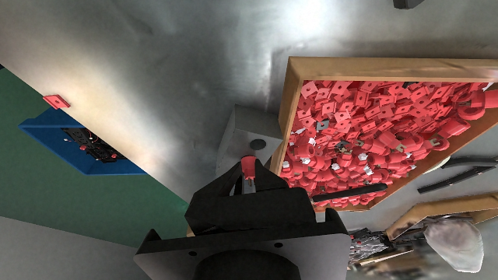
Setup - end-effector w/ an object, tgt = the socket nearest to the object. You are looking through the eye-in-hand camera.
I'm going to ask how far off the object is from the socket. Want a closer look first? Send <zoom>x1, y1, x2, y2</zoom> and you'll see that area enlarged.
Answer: <zoom>180, 110, 280, 210</zoom>
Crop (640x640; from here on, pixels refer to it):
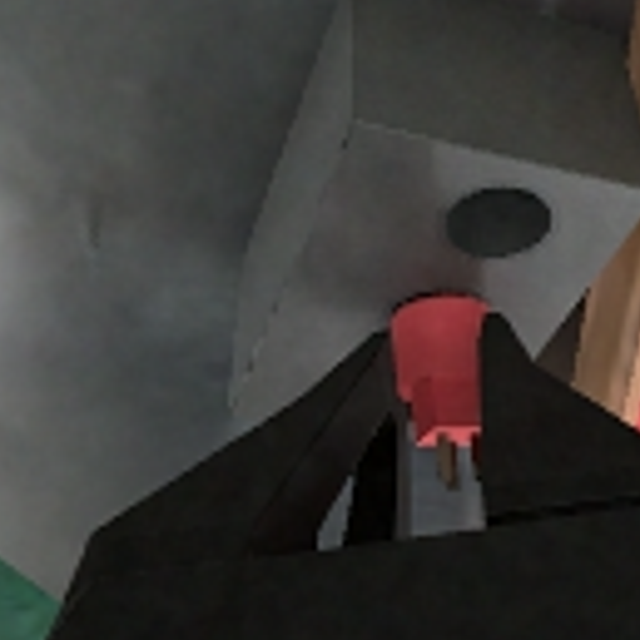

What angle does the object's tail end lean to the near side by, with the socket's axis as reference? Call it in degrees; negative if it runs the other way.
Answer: -15

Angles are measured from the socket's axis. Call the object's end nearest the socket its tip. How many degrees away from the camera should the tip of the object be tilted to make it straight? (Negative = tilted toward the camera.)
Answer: 15°

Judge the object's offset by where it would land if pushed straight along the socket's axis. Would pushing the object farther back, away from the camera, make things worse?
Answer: No

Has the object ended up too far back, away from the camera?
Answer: No

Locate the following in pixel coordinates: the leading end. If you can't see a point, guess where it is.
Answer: (440, 312)

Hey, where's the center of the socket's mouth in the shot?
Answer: (437, 321)

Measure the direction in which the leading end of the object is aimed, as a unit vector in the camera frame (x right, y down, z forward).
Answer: [-0.10, -0.88, 0.46]

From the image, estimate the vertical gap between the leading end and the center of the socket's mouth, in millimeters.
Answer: 4

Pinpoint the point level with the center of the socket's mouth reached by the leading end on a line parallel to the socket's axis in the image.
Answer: (438, 294)
